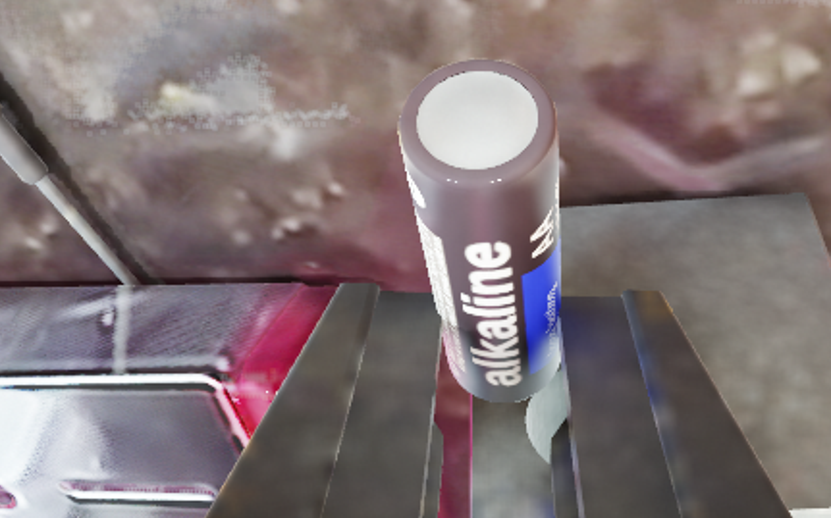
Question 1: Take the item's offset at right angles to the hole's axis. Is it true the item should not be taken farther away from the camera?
Yes
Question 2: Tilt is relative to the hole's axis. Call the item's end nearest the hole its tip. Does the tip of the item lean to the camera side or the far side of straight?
It leans to the far side, by 18°.
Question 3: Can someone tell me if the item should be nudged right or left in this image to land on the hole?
It should be nudged right.
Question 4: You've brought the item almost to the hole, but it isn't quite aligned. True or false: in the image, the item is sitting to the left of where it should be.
True
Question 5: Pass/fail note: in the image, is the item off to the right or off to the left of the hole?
Off to the left
